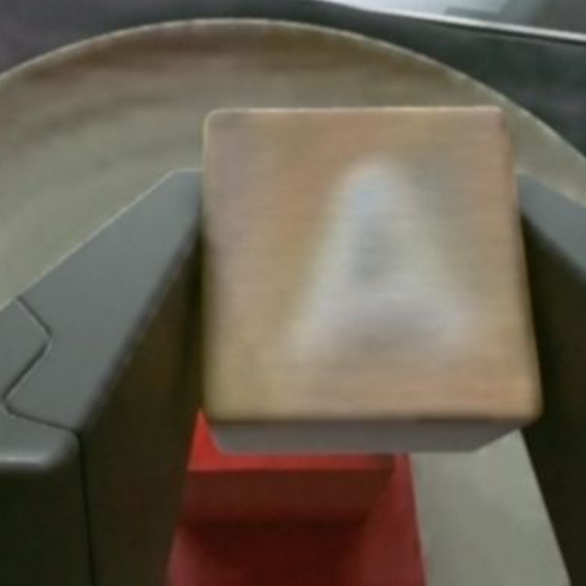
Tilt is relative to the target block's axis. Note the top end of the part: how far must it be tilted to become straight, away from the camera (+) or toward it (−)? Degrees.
13°
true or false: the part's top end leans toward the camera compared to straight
true
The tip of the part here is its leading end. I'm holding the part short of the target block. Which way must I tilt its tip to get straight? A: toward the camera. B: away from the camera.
A
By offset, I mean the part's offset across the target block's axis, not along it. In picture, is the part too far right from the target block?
Yes
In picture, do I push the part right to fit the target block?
No
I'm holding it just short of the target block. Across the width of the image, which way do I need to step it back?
To the left.
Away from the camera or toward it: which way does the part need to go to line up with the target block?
away
